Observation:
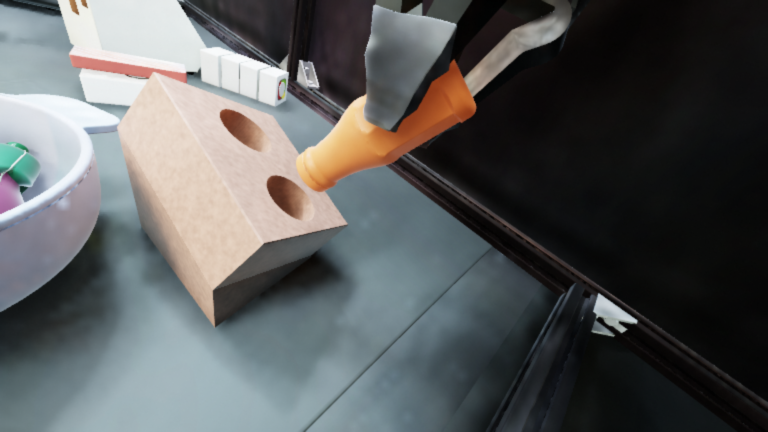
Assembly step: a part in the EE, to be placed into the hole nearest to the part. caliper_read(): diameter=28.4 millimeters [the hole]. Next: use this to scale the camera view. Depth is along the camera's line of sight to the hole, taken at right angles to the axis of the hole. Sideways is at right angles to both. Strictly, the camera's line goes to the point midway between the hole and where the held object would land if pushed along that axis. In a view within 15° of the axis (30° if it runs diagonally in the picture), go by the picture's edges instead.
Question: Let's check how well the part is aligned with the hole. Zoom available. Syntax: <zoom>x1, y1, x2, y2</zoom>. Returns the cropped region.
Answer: <zoom>240, 20, 510, 290</zoom>
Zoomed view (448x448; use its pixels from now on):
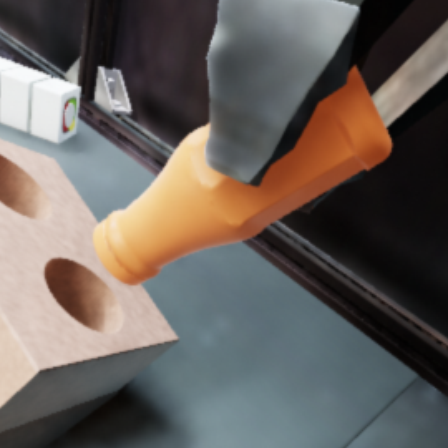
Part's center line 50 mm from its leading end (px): (267, 158)
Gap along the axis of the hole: 17 mm
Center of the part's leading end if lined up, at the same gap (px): (124, 258)
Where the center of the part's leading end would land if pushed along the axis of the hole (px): (80, 291)
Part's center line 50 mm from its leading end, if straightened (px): (252, 128)
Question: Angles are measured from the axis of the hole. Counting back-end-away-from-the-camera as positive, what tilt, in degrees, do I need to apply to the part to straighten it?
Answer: 10 degrees
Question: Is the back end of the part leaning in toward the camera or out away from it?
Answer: toward
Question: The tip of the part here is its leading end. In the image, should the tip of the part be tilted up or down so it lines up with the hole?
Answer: down
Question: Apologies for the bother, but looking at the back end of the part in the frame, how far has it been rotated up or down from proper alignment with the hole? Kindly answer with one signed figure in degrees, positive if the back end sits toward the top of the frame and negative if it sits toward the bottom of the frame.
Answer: -9°
